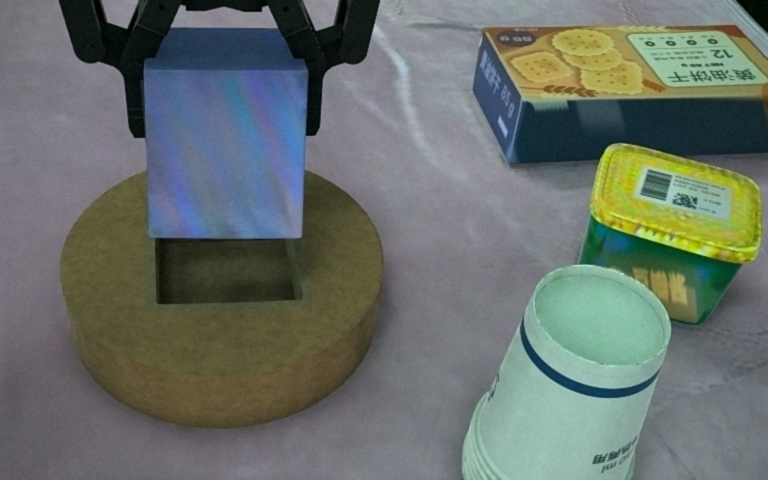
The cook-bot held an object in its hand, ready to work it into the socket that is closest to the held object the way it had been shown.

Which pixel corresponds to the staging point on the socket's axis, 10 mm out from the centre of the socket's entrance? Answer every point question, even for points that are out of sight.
[226, 236]
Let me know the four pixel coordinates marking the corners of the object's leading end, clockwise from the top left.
[158, 174], [294, 174], [302, 239], [144, 241]
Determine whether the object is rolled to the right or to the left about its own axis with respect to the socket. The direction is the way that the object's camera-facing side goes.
Left
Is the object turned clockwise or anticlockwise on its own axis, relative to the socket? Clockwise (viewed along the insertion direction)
Clockwise
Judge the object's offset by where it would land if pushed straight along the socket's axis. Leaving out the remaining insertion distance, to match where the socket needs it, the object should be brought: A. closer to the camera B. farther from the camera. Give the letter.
B
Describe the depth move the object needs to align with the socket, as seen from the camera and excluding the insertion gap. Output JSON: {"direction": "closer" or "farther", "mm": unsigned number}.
{"direction": "farther", "mm": 4}
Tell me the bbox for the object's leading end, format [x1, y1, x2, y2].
[144, 174, 302, 241]
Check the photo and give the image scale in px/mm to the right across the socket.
2.0
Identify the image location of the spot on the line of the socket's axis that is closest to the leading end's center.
[224, 199]
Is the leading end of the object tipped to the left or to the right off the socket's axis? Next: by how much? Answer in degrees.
0°
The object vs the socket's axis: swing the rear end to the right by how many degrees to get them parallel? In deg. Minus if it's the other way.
0
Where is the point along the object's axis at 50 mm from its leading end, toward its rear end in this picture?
[223, 105]
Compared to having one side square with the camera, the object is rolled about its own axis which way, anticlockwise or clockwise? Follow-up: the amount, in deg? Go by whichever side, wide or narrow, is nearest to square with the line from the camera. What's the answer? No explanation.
Clockwise, 2°
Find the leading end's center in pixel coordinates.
[226, 204]
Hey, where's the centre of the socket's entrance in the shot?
[226, 250]
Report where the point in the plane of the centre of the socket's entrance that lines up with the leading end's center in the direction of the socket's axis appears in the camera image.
[227, 256]
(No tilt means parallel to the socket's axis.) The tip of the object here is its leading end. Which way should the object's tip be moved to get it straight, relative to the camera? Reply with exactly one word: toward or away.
away
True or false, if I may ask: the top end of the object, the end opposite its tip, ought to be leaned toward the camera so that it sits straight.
True
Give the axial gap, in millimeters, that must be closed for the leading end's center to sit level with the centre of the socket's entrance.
34 mm
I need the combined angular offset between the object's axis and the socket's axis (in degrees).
15°
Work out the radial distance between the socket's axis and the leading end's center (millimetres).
4 mm
